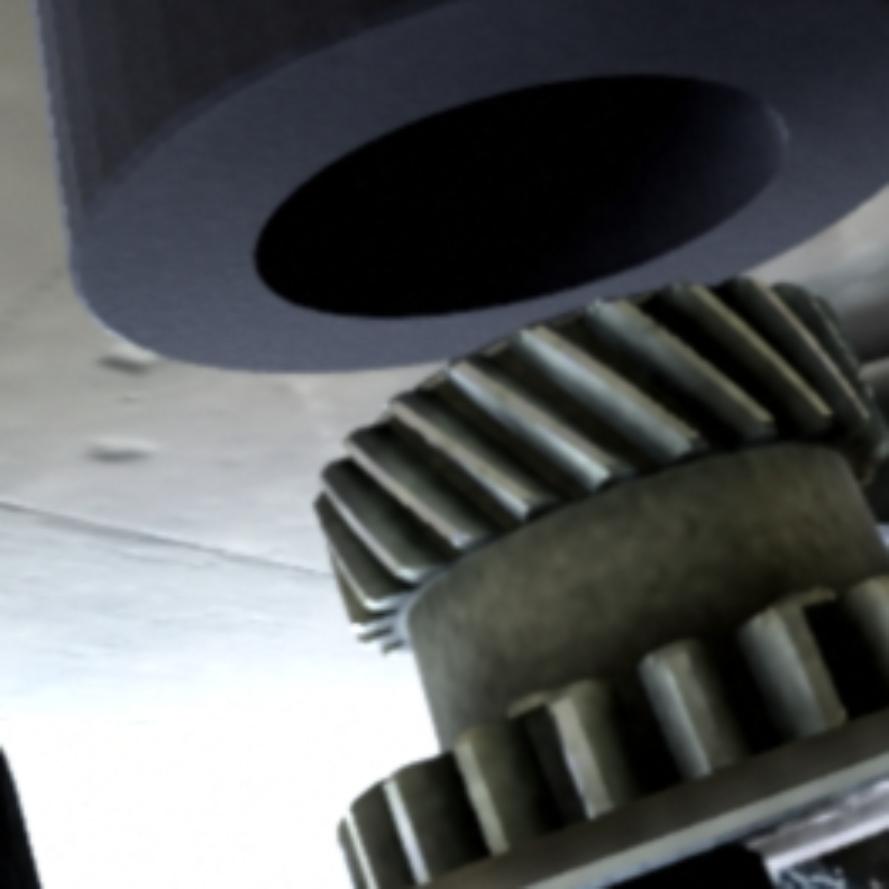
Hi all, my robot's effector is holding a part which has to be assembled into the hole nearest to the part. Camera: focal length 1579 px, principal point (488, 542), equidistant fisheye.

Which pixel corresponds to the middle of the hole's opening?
(524, 212)
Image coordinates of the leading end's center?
(572, 404)
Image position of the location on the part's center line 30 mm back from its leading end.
(695, 732)
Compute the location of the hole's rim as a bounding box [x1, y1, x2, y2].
[254, 75, 787, 318]
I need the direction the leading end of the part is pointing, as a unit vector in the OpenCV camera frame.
[-0.32, -0.91, 0.27]
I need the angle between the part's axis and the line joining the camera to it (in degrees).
71°
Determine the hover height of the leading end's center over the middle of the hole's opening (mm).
18.2 mm
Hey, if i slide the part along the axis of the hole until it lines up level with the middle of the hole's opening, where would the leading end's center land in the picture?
(522, 213)
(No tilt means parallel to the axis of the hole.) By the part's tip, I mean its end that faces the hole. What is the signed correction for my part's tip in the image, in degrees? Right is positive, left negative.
6°
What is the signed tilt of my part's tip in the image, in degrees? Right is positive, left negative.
-6°
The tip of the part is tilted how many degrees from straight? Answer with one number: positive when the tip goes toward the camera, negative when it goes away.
-5°
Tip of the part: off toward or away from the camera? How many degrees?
Away, 5°
